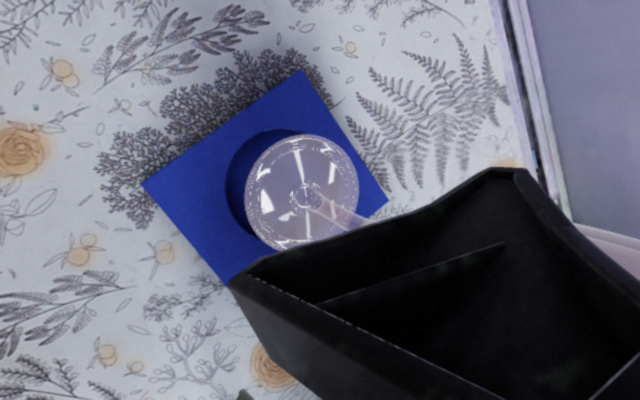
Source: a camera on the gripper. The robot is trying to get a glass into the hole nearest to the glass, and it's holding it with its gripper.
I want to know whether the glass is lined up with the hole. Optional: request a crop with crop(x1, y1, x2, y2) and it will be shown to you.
crop(190, 110, 410, 330)
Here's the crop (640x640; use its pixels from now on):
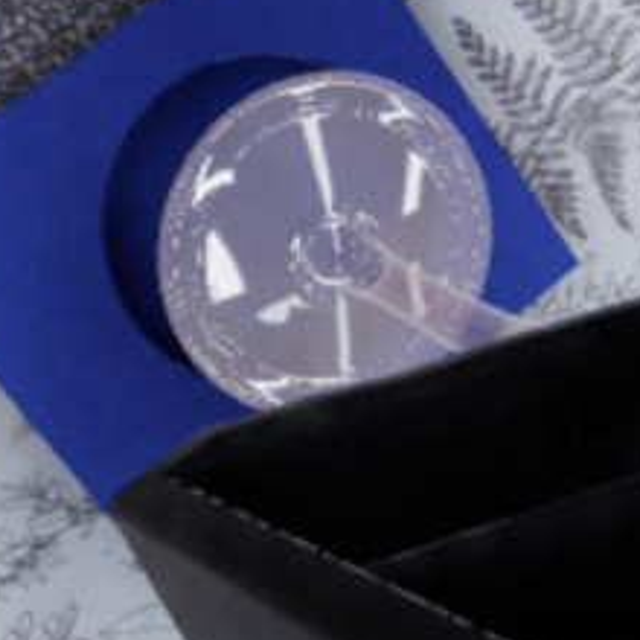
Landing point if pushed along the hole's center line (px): (311, 243)

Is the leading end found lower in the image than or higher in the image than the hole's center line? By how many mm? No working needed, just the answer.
Lower, 4.3 mm

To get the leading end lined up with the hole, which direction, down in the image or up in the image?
Up

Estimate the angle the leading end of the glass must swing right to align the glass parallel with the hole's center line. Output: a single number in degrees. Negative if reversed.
5

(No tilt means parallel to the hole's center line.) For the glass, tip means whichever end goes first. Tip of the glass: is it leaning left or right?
Left.
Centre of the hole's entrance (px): (275, 223)
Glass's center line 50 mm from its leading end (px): (439, 310)

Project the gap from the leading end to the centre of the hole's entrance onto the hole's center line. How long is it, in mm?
Hard to tell from nearly end-on: roughly 11 to 39 mm. A look from the side would help.
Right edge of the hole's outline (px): (435, 220)
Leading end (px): (330, 247)

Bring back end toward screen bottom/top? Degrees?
Toward screen top, 8°

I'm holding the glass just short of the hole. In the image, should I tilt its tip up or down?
Down
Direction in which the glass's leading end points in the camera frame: [-0.39, -0.22, 0.90]
